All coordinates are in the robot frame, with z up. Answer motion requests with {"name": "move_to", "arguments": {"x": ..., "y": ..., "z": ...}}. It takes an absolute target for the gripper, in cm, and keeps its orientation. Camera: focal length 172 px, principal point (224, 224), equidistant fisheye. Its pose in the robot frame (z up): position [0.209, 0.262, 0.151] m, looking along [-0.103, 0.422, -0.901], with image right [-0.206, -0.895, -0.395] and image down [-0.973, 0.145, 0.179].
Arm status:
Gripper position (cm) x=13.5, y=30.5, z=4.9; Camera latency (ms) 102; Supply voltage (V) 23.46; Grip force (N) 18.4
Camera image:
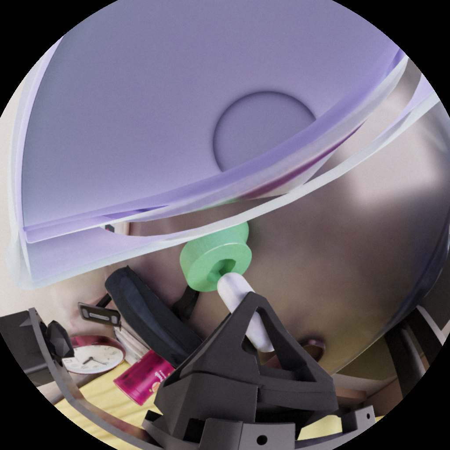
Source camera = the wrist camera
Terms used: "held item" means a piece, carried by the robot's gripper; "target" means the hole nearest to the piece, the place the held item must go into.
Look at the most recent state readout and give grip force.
18.4 N

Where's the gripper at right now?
x=13.5, y=30.5, z=4.9

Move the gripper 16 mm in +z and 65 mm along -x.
{"name": "move_to", "arguments": {"x": 7.0, "y": 30.5, "z": 6.5}}
